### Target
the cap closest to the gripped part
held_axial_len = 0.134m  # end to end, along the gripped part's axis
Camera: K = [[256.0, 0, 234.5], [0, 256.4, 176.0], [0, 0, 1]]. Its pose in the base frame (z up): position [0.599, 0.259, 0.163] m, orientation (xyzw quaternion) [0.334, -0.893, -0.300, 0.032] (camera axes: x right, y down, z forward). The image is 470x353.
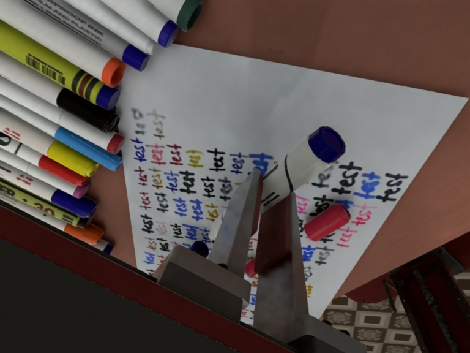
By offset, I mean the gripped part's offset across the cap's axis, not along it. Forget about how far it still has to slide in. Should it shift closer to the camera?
No
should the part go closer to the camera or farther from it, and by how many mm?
farther from the camera, 2 mm
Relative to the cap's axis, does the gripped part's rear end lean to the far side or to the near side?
near side
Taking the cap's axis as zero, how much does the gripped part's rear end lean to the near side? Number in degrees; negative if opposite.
16
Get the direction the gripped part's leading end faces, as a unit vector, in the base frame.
[-0.12, 0.95, -0.27]
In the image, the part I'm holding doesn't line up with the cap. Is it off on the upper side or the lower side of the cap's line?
upper
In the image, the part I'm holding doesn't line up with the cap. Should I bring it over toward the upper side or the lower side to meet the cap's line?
lower
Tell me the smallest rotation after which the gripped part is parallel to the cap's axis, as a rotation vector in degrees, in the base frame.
[14, 0, -7]
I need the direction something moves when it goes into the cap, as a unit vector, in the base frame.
[0.00, 1.00, -0.03]
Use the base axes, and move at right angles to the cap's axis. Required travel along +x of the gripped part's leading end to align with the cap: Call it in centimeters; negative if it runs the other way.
-0.4
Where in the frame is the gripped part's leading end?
(208, 238)
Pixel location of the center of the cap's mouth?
(201, 249)
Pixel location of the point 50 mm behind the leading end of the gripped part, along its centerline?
(237, 215)
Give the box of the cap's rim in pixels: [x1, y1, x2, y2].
[194, 241, 208, 257]
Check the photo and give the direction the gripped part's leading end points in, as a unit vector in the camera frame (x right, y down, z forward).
[-0.46, 0.48, 0.75]
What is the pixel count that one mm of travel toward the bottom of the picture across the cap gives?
1.2
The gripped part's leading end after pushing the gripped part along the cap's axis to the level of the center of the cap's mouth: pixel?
(197, 247)
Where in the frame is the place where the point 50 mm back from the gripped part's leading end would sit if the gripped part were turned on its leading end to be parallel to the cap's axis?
(248, 206)
